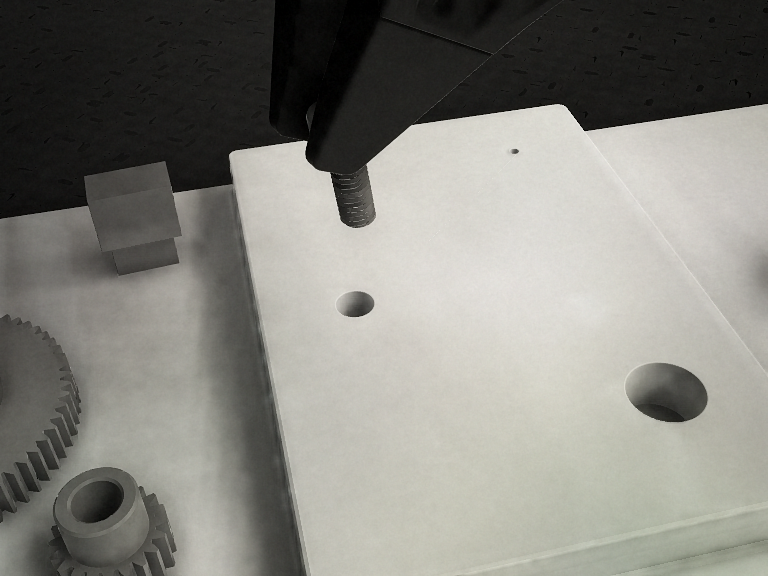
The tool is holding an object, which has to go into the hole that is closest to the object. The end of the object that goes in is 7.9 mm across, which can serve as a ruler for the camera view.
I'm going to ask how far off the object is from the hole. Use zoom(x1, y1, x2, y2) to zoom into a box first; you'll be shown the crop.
zoom(260, 120, 500, 360)
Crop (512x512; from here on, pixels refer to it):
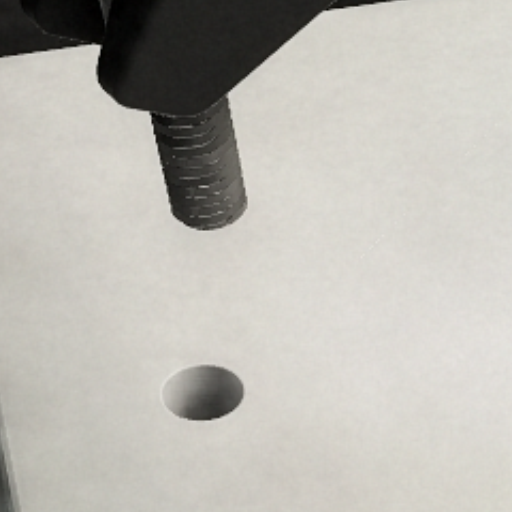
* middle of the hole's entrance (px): (202, 391)
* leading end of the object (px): (209, 206)
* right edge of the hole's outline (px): (243, 389)
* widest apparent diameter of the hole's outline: 80 px
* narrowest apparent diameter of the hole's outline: 54 px
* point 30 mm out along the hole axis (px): (188, 172)
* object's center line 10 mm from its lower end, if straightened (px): (205, 126)
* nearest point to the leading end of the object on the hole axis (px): (191, 215)
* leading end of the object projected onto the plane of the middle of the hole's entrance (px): (219, 383)
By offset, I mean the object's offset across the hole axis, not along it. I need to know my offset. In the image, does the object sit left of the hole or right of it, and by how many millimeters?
Right of it, 2.0 mm
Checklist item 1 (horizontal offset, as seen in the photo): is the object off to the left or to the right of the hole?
Right
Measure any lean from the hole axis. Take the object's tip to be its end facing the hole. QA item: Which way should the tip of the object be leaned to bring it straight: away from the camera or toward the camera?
The tip should be leaned 3° toward the camera.
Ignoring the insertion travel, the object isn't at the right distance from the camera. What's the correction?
Bring it closer to the camera.
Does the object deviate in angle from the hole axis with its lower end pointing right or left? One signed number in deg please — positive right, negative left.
7
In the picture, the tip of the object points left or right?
right
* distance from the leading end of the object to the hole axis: 2.3 mm
